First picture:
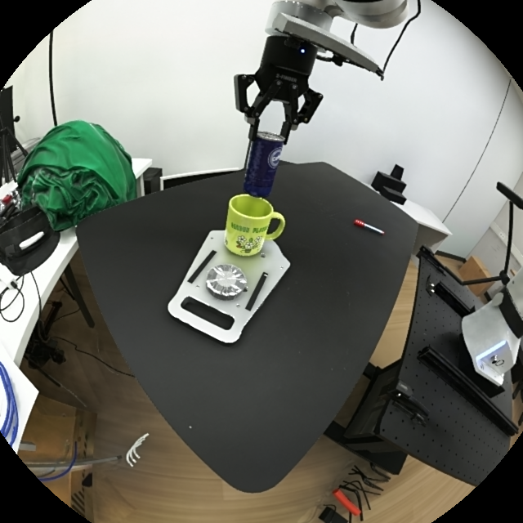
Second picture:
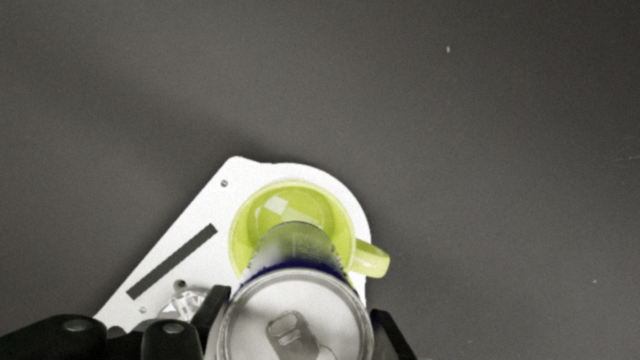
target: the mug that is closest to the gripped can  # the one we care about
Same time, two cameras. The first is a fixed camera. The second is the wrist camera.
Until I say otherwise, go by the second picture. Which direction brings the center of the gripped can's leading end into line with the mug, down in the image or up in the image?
up
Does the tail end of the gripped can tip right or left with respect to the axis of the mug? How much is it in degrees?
left, 1°
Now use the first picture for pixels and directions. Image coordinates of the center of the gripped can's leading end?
(256, 191)
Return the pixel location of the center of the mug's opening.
(251, 205)
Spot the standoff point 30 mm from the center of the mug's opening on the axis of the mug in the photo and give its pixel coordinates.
(254, 191)
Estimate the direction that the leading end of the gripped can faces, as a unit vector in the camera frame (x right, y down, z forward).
[-0.20, 0.68, 0.70]
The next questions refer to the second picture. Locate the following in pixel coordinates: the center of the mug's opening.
(292, 244)
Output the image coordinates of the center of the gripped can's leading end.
(295, 263)
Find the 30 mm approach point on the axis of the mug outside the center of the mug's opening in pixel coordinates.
(293, 255)
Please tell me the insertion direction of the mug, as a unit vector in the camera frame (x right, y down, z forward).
[-0.09, -0.05, 1.00]
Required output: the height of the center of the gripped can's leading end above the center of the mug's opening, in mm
33 mm
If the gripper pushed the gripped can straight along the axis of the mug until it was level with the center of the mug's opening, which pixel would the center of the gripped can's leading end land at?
(293, 250)
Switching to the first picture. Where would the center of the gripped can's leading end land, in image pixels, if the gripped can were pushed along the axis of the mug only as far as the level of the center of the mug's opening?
(252, 206)
